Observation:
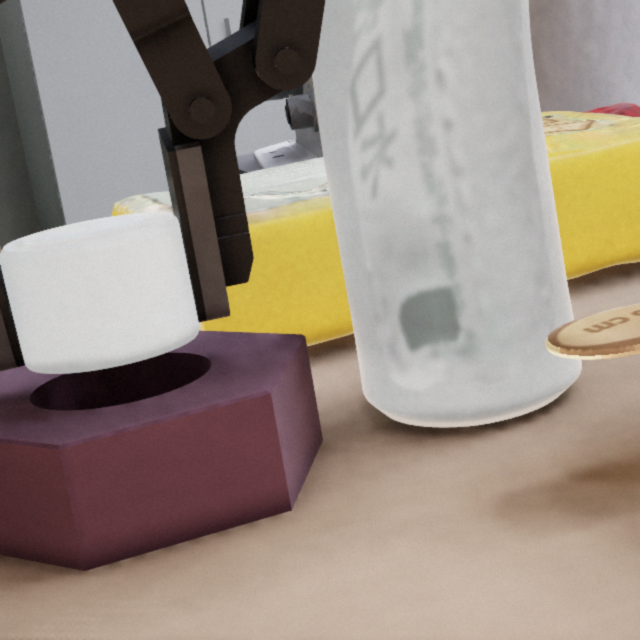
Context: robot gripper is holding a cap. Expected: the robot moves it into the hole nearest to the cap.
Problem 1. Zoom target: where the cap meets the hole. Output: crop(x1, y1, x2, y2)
crop(0, 40, 390, 430)
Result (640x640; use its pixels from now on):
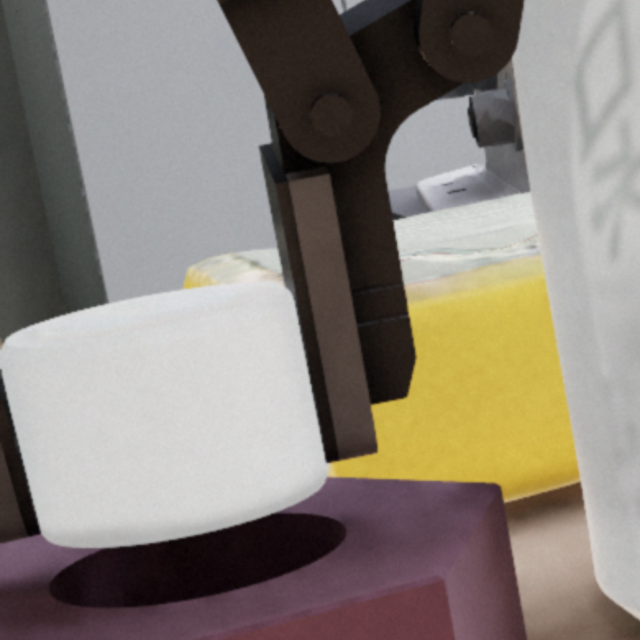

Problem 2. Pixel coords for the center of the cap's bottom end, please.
(185, 505)

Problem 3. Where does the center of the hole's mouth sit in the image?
(198, 558)

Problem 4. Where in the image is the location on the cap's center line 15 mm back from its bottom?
(161, 390)

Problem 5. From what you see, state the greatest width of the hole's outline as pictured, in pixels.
304 px

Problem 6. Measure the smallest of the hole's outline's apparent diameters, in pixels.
74 px

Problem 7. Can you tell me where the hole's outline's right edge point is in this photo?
(347, 527)

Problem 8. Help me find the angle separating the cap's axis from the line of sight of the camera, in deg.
78°

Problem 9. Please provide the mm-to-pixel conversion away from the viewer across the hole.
1.9

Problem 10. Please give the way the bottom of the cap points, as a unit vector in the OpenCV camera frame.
[0.17, 0.96, 0.21]

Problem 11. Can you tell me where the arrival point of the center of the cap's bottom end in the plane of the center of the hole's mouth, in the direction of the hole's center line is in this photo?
(196, 561)

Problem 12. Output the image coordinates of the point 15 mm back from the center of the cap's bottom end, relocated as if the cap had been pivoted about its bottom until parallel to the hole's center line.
(162, 390)

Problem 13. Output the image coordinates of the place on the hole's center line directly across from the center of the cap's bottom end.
(187, 502)

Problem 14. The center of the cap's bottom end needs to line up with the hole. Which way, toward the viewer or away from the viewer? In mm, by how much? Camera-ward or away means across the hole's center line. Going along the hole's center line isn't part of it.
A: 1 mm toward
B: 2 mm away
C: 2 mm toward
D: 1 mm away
B

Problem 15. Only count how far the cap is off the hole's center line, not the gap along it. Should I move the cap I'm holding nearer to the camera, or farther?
I should move it farther.
